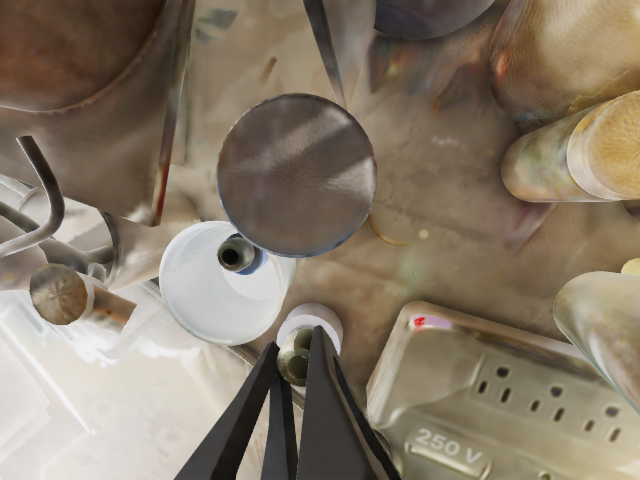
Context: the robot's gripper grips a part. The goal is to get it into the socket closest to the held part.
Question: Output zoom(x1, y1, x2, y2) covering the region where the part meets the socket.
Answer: zoom(250, 270, 380, 400)
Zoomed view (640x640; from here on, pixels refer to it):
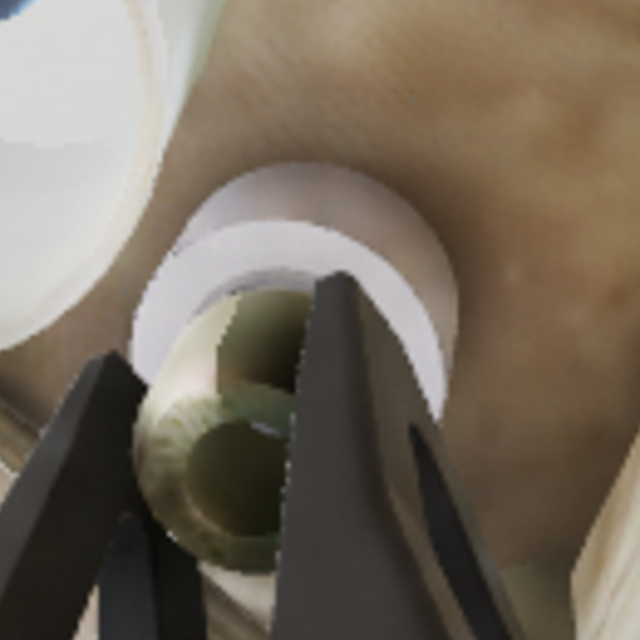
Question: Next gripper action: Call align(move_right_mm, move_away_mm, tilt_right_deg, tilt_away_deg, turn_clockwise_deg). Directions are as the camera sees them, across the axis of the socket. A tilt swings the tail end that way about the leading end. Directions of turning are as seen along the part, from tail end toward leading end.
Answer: align(-0.1, 15.7, -1, 0, 0)
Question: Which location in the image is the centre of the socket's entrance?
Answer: [285, 370]
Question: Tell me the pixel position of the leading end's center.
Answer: [280, 384]
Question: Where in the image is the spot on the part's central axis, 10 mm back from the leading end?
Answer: [261, 437]
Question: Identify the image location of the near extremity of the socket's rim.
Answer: [318, 286]
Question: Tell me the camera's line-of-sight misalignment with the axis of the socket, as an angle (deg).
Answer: 30.9
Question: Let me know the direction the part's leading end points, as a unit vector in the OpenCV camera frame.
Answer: [0.14, -0.15, 0.98]
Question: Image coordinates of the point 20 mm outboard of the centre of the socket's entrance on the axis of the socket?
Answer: [251, 459]
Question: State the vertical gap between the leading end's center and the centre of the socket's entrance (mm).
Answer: 29.0
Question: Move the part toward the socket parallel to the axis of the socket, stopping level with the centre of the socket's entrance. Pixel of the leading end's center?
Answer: [326, 265]
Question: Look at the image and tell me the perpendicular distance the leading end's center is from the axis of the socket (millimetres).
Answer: 15.7
